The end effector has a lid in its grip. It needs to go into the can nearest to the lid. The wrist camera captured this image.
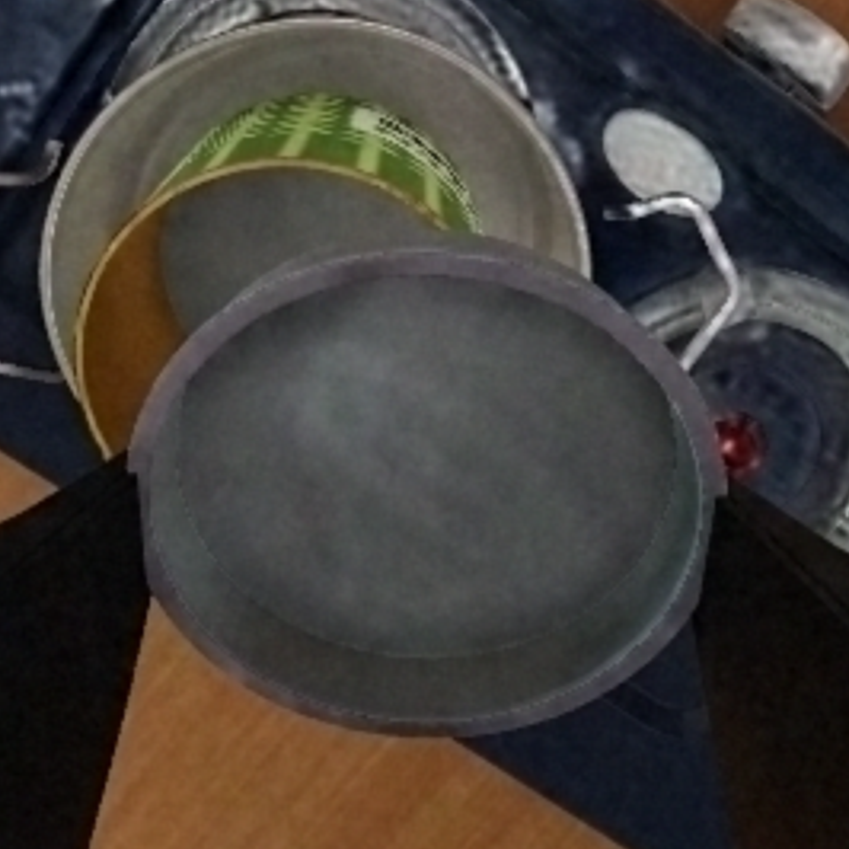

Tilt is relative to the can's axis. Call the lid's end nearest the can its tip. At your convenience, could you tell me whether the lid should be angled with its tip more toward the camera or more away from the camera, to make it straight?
Away
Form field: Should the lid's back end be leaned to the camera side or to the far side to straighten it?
The back end should be leaned 8° to the camera side.
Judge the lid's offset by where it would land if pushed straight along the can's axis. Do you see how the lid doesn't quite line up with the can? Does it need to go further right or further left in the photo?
It needs to go further left.
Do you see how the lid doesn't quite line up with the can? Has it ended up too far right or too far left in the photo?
It's ended up too far right.
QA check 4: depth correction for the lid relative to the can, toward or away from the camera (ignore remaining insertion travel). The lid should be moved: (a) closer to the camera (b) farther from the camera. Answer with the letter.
b
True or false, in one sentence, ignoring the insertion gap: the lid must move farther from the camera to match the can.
True, it must move farther from the camera.
